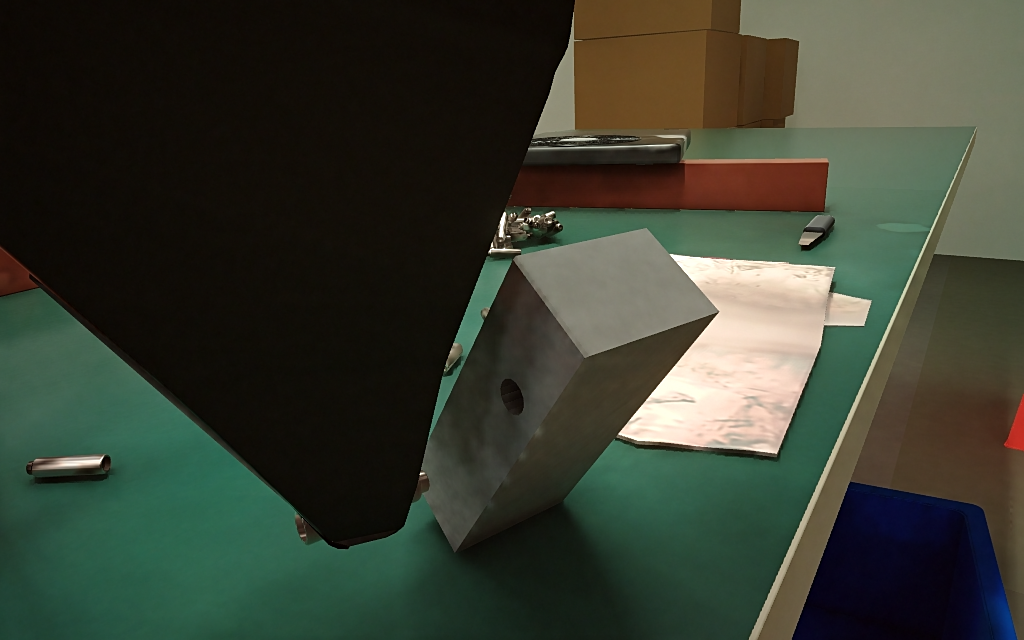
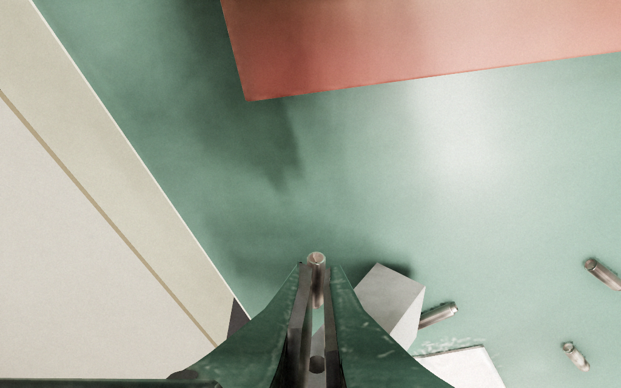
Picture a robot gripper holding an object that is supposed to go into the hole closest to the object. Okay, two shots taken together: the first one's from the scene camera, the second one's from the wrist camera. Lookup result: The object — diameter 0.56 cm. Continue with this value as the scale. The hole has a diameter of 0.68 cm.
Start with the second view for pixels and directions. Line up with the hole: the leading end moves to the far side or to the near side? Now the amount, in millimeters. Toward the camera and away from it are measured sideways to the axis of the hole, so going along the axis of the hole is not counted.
Near side, 9.0 mm
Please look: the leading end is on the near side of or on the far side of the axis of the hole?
Far side
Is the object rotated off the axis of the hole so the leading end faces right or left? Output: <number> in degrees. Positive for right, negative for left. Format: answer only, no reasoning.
-1
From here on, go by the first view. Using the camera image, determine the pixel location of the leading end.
[425, 479]
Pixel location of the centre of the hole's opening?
[511, 397]
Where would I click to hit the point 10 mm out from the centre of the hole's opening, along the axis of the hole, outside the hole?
[464, 413]
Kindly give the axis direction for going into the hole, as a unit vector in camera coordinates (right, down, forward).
[0.79, -0.22, 0.57]
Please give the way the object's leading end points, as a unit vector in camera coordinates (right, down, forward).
[0.81, -0.22, 0.55]
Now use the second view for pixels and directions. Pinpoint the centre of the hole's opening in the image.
[316, 364]
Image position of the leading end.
[315, 305]
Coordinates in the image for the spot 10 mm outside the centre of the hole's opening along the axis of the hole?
[316, 345]
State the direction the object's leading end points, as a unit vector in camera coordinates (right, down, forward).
[-0.01, 0.79, 0.61]
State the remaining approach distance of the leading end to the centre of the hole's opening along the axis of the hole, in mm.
18.7 mm
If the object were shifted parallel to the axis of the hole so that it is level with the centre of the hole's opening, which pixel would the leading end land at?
[316, 340]
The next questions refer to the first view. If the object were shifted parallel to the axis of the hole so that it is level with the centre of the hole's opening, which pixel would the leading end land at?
[514, 443]
